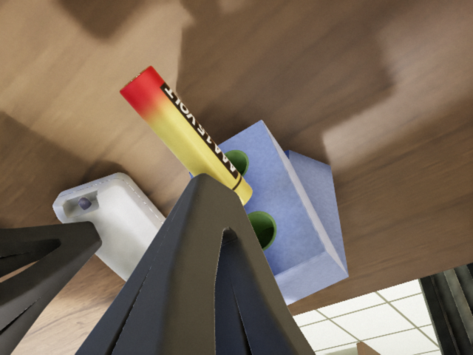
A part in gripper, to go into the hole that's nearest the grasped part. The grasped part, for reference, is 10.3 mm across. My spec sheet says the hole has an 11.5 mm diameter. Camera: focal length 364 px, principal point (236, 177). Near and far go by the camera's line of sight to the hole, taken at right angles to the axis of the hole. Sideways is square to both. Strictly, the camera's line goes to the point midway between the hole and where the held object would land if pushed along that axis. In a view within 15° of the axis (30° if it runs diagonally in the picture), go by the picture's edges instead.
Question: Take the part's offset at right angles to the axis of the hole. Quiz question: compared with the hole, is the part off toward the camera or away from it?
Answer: Away from it

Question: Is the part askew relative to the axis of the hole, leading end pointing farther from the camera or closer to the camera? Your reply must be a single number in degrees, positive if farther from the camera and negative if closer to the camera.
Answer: -29

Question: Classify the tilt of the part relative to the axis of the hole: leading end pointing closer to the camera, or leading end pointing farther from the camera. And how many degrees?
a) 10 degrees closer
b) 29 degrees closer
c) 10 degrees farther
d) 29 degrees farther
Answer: b

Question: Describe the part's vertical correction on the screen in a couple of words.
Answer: Move it down

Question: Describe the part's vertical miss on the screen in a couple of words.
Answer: Too far up

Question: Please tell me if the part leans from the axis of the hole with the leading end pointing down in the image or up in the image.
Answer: down

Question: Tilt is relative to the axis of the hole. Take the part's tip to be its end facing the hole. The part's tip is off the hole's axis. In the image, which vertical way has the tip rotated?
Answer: Down
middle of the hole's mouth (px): (255, 231)
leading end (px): (240, 202)
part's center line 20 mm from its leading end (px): (197, 151)
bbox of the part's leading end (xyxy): [226, 189, 254, 215]
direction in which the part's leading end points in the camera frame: [0.59, 0.71, 0.39]
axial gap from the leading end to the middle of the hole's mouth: 8.3 mm
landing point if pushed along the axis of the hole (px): (251, 212)
